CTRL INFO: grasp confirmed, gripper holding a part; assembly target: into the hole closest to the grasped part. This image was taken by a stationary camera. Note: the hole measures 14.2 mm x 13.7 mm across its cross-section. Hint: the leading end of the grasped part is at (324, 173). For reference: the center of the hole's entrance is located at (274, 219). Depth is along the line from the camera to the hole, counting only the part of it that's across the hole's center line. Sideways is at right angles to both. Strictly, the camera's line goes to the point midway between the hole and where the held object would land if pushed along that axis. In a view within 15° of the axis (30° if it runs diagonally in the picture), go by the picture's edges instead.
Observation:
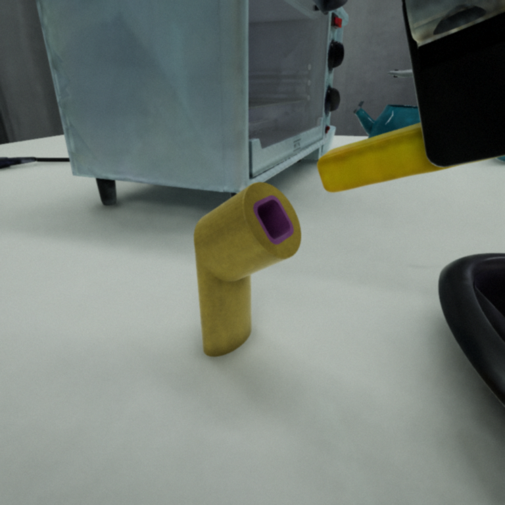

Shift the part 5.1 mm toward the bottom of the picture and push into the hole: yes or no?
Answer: No. Tilt the part's rear end 15 deg toward the top of the picture, pivoting on its leading end. Turn it 7 deg clockwise, as seen from its rear end. Then make that move, and push it straight in.
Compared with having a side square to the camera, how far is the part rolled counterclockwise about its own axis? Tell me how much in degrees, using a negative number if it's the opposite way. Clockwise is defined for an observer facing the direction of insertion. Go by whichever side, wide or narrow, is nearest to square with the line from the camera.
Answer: 13
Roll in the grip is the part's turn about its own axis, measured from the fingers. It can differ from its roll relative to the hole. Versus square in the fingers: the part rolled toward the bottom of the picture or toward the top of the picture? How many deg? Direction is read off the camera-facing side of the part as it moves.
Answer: 9 deg down
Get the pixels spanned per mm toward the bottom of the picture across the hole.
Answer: 2.8
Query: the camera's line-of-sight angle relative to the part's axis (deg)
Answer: 65
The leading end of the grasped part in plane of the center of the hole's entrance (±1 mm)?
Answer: No
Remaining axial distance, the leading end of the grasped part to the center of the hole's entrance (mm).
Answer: 25.7 mm
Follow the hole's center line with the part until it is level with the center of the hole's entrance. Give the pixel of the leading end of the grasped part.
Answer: (267, 206)
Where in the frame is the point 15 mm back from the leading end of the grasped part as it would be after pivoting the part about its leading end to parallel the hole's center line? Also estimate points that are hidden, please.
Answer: (367, 148)
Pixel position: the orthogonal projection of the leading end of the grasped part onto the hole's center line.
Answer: (332, 187)
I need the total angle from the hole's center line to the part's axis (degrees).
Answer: 15
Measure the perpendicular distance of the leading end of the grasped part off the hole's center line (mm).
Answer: 5.2
